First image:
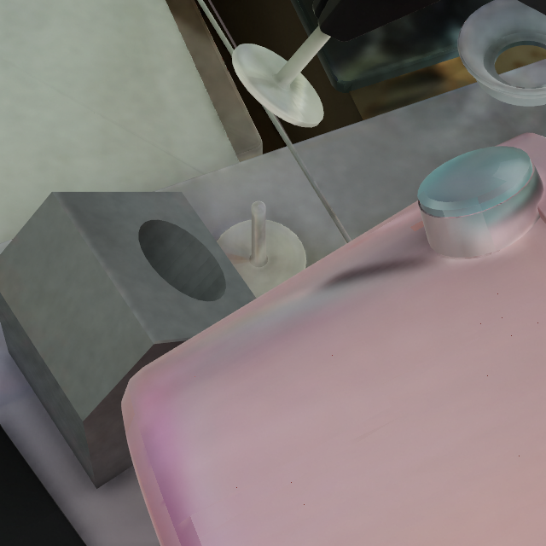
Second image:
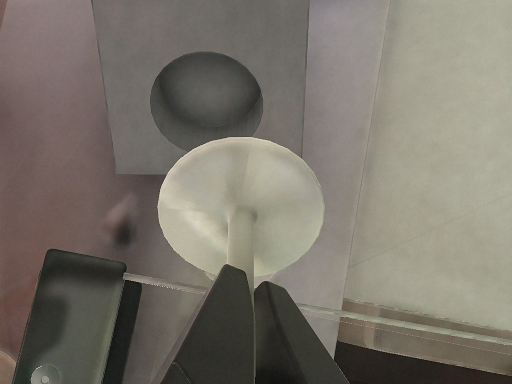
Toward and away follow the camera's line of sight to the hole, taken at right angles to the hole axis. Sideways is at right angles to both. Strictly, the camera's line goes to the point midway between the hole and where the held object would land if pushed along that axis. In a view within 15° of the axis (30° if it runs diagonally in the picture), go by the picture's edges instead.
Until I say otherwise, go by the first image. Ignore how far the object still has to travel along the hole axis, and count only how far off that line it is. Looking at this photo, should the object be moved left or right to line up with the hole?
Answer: It should be moved right.
